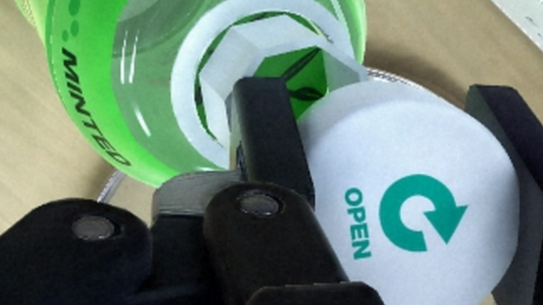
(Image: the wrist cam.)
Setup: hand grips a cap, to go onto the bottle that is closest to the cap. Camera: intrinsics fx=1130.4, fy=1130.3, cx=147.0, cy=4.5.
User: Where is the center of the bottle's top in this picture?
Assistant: x=301, y=114

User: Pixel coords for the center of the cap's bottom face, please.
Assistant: x=377, y=182

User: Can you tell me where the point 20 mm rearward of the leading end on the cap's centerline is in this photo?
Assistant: x=408, y=212

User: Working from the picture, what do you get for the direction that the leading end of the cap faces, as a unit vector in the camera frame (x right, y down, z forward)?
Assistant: [0.01, -0.03, 1.00]

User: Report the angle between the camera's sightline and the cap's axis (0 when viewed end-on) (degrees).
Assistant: 15°

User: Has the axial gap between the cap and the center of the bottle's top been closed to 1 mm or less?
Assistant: no

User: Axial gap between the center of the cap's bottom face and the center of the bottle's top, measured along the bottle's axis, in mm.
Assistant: 13.6 mm

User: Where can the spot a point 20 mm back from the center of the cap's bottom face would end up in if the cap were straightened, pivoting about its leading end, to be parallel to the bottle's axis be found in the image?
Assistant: x=438, y=235

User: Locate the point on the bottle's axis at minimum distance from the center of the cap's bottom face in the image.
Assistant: x=332, y=140

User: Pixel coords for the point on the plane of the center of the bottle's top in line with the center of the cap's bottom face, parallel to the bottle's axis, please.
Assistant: x=343, y=153

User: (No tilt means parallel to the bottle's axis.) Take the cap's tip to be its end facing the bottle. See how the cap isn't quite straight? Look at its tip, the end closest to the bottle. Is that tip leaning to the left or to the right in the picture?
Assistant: Right

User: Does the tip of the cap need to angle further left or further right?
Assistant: Further left

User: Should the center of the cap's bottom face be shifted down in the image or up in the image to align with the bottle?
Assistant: up

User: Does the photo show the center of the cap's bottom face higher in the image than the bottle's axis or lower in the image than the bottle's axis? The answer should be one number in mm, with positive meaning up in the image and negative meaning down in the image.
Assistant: -6.7

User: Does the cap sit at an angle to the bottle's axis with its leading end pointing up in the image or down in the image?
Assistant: down

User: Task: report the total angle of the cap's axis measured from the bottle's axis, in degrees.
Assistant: 14°
